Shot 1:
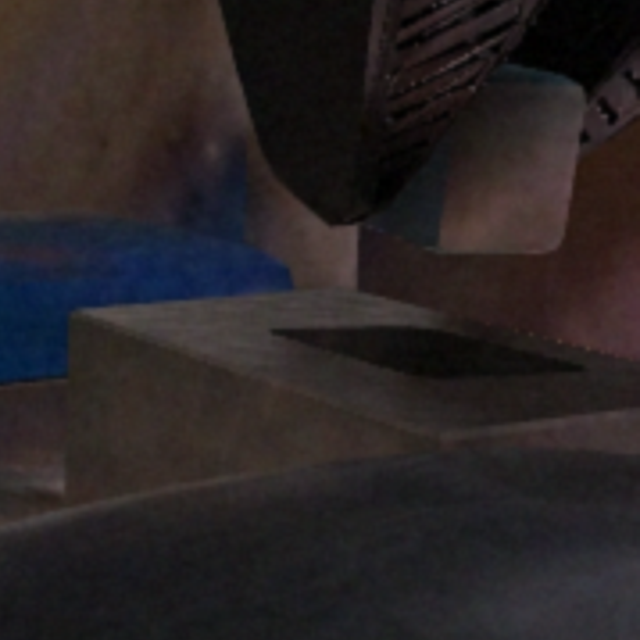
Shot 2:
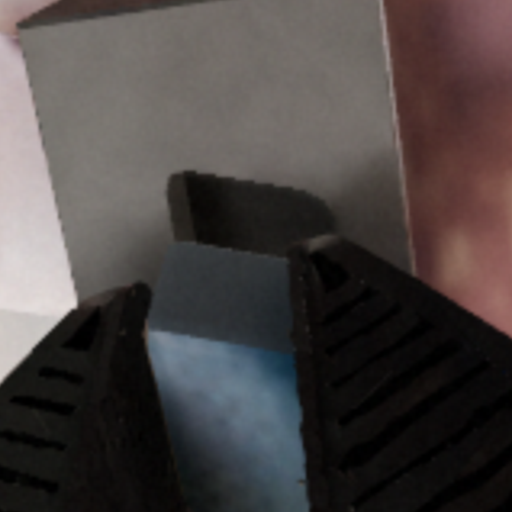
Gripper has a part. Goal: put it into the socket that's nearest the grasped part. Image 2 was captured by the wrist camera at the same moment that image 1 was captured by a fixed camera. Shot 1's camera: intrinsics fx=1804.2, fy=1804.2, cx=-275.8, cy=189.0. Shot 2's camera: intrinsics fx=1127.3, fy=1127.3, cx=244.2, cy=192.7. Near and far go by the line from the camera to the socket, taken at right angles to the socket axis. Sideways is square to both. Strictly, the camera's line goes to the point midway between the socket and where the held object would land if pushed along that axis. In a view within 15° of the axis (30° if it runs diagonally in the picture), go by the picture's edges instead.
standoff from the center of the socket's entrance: 10.9 mm
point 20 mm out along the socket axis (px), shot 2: (244, 376)
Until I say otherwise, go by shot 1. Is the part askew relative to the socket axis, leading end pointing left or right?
left
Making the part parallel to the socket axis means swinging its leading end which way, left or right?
right
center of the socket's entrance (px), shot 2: (266, 283)
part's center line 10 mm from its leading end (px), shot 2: (247, 394)
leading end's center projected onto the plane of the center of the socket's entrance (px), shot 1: (420, 348)
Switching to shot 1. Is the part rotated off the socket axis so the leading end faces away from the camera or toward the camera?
away
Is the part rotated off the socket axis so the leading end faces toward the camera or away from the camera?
away
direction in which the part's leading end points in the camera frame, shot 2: [0.08, -0.41, 0.91]
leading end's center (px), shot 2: (255, 329)
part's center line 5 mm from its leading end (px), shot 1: (433, 178)
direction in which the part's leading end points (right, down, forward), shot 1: [-0.05, 0.97, 0.23]
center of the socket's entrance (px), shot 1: (420, 348)
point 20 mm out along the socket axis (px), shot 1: (430, 132)
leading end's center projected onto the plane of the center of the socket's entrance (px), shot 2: (266, 283)
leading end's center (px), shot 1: (426, 232)
